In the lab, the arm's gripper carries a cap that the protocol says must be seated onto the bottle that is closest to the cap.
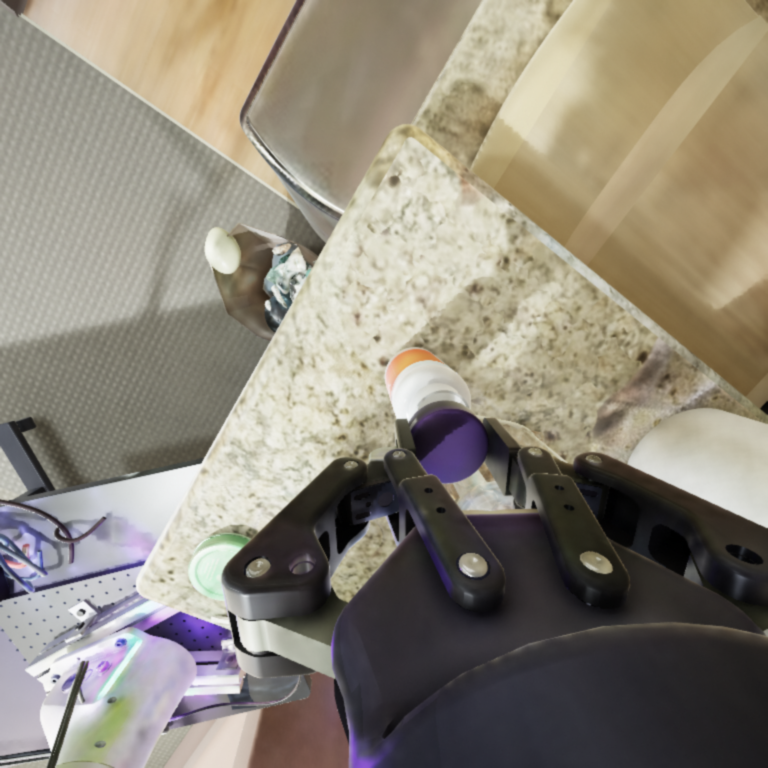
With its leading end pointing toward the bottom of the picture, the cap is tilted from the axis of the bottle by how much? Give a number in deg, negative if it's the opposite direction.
0
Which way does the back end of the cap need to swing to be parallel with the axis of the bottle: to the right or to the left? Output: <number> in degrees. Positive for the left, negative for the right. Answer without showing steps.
-1
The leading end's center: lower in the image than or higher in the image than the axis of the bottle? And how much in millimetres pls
lower, 2.3 mm
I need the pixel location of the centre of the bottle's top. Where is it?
[441, 418]
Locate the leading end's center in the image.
[442, 435]
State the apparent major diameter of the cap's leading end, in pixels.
76 px
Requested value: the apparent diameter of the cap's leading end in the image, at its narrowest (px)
68 px
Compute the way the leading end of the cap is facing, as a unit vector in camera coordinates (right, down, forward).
[-0.06, -0.28, 0.96]
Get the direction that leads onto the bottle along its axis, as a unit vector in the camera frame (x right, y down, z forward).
[-0.07, -0.27, 0.96]
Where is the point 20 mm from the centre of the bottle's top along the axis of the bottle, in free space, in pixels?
[451, 432]
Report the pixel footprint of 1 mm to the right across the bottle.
1.7
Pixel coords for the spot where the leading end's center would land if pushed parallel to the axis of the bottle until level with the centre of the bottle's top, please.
[434, 422]
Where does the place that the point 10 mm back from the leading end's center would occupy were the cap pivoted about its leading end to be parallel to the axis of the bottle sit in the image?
[447, 444]
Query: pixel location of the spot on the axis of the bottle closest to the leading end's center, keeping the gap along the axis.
[450, 431]
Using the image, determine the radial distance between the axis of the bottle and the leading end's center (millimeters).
5.0 mm
